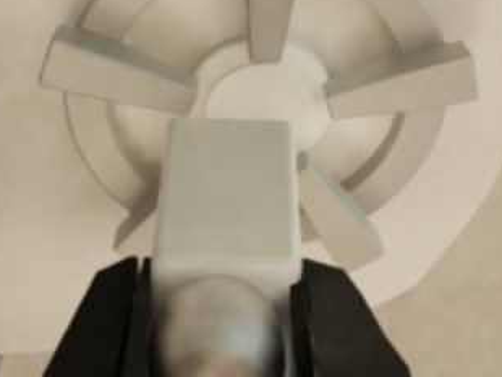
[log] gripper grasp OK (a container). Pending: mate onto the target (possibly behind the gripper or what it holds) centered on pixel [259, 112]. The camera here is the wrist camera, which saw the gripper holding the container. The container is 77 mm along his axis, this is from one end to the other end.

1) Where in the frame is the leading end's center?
[229, 174]
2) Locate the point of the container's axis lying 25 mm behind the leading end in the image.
[227, 228]
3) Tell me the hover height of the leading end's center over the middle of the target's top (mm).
35
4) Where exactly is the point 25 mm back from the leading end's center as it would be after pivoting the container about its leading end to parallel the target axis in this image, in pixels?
[228, 240]
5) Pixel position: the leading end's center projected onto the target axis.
[264, 183]
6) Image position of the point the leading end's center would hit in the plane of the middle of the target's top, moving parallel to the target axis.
[229, 104]
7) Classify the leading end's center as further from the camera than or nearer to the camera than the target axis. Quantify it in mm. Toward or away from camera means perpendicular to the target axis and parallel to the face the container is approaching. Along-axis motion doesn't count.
4 mm nearer
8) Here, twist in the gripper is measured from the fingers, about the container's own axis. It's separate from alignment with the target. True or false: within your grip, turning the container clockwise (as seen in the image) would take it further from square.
True
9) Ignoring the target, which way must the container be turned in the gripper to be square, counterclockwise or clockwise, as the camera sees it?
It must be turned counterclockwise in the gripper.
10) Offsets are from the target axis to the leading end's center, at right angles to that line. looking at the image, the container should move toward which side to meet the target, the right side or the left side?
the right side
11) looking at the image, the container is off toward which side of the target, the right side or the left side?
the left side
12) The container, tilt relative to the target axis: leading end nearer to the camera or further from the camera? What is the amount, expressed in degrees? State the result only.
8° further
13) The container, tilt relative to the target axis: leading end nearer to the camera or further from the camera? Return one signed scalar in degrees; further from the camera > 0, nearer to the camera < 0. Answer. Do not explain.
8
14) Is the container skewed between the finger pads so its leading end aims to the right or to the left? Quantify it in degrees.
0°
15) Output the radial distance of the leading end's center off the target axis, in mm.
10
